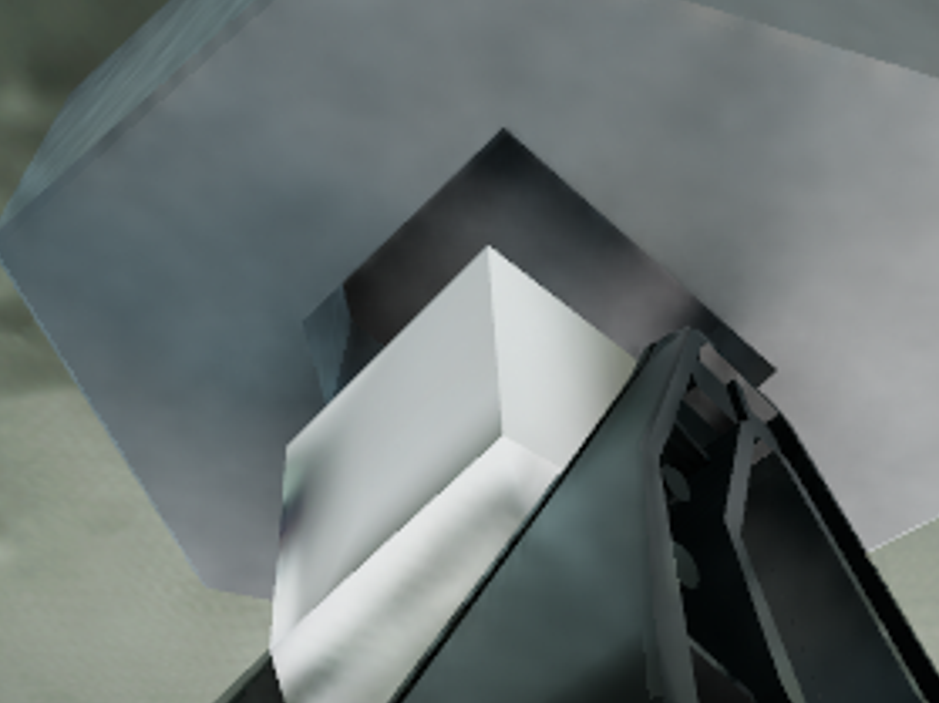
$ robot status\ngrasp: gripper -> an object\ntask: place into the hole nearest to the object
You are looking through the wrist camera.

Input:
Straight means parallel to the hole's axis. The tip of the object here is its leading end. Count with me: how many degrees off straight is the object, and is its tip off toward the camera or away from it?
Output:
2 degrees, away from the camera.
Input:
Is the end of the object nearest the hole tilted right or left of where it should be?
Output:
left
